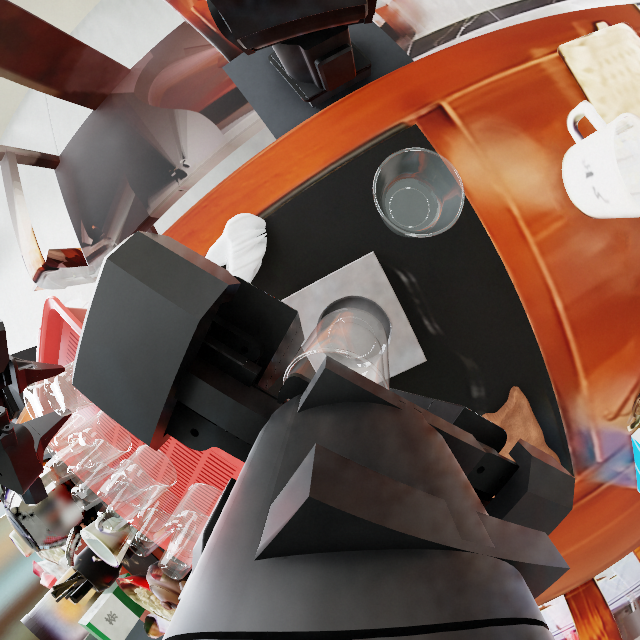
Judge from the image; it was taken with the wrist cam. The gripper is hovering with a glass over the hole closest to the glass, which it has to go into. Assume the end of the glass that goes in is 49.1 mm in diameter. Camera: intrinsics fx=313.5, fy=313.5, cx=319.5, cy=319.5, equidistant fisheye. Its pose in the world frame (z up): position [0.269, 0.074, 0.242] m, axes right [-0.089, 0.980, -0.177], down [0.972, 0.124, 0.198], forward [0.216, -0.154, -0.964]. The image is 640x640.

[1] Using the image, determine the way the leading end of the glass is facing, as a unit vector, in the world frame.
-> [-0.28, 0.04, -0.96]
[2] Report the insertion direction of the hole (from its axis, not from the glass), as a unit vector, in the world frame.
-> [0.00, 0.00, -1.00]
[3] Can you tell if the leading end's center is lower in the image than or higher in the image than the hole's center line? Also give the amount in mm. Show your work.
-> Leading end at [351, 337], hole at [353, 332]
Gap along the axis ≈ 8.4 mm
Pushed straight in, it lands at [352, 334]
Its miss has a component of 1.7 px down in the image
Scale that way ≈ 1.43 px/mm
Offset = 1.7 / 1.43 = 1.2 mm
Final answer: Lower, 1.2 mm
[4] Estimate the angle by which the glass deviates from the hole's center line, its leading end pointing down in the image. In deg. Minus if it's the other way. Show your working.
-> Leading end at [351, 337]
20 mm back along its center line: [346, 354]
If it were straight, that would be at [349, 346]
The difference has a component of 8.8 px down in the image
At about 1.6 px/mm, that's 8.8 / 1.6 = 5.5 mm
Its back end leans asin(5.5 / 20) = 16° that way, so its leading end points up in the image
Final answer: -16
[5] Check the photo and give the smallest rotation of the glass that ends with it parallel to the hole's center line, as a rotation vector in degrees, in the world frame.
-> [-2, -16, 0]
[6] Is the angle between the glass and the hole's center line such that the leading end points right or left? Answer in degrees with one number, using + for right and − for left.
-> 4
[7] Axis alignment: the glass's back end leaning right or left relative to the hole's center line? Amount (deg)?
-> Left, 4°
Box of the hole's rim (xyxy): [316, 295, 391, 368]
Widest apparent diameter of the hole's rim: 75 px
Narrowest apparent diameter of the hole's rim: 72 px
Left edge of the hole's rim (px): [316, 331]
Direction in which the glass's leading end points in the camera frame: [0.23, -0.46, 0.86]
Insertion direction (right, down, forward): [0.18, -0.20, 0.96]
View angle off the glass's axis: 32°
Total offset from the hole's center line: 1.4 mm
